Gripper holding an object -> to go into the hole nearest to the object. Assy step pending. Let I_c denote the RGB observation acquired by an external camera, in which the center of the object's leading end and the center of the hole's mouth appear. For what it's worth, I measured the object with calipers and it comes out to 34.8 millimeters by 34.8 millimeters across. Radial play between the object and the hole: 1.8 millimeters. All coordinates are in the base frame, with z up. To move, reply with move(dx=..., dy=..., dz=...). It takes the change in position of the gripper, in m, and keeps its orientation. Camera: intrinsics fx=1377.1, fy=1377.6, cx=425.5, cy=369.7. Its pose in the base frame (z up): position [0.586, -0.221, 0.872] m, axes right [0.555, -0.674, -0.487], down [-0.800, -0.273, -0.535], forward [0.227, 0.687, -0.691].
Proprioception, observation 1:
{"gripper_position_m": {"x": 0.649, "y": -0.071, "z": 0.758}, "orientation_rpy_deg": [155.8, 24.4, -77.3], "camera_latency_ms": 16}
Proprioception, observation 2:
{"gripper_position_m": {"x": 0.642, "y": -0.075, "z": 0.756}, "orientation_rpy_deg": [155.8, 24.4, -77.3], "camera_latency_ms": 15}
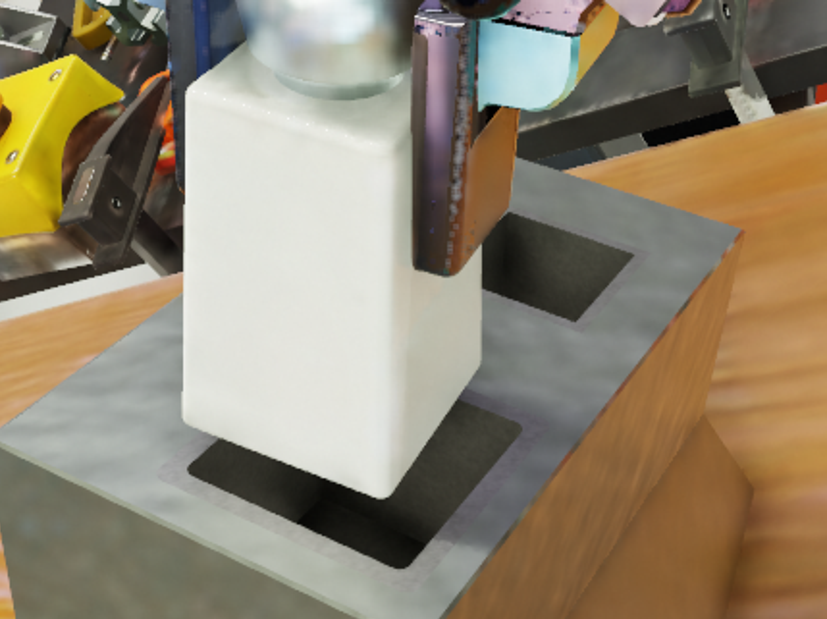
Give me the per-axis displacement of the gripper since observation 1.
{"x": -0.007, "y": -0.004, "z": -0.002}
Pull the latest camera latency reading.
15 ms
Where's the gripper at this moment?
{"x": 0.642, "y": -0.075, "z": 0.756}
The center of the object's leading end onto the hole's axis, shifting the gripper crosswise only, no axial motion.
move(dx=-0.002, dy=-0.007, dz=-0.001)
